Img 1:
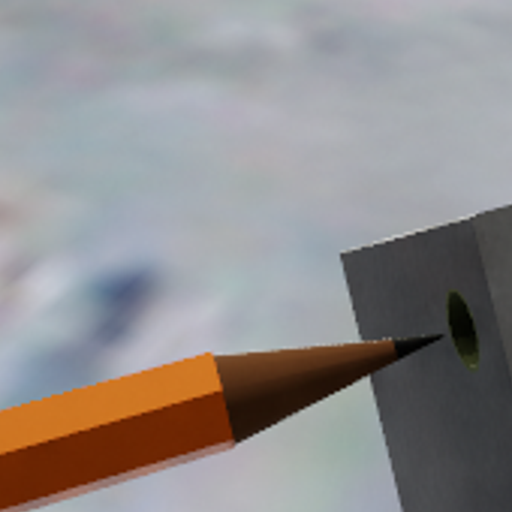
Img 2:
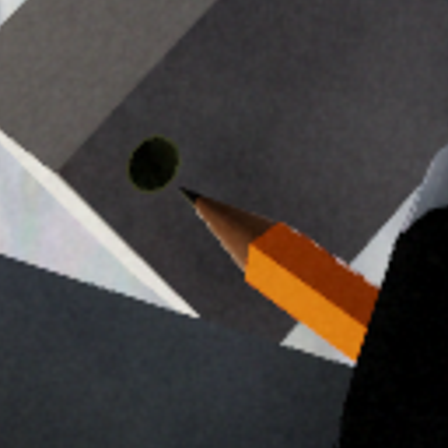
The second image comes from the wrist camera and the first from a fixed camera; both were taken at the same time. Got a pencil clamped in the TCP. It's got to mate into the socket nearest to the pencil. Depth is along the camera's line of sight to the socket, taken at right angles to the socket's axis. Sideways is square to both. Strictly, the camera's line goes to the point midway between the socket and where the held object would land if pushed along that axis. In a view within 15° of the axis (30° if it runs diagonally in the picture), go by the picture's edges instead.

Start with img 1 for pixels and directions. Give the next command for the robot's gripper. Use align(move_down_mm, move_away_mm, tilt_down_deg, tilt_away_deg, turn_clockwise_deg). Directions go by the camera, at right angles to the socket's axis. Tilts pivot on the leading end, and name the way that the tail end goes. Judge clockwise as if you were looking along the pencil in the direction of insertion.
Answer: align(0.0, -4.6, 0, -7, 0)
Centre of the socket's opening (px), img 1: (462, 329)
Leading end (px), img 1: (443, 335)
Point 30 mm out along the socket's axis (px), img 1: (41, 456)
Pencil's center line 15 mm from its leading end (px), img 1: (250, 392)
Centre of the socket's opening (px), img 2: (153, 164)
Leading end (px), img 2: (180, 188)
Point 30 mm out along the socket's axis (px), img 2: (310, 269)
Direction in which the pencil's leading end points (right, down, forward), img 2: [-0.60, -0.40, 0.69]
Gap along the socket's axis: 0.1 mm
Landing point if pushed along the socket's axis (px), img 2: (179, 188)
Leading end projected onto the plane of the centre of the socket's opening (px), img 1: (445, 335)
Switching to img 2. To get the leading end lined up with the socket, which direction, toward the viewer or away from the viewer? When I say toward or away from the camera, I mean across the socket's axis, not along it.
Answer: Toward
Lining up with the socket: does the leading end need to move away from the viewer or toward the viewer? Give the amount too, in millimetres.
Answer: 4.6 mm toward
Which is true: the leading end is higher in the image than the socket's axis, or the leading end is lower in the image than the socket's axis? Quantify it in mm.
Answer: 0.5 mm lower
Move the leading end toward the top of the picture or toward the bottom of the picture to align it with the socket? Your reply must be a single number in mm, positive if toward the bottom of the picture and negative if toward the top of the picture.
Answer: -0.5
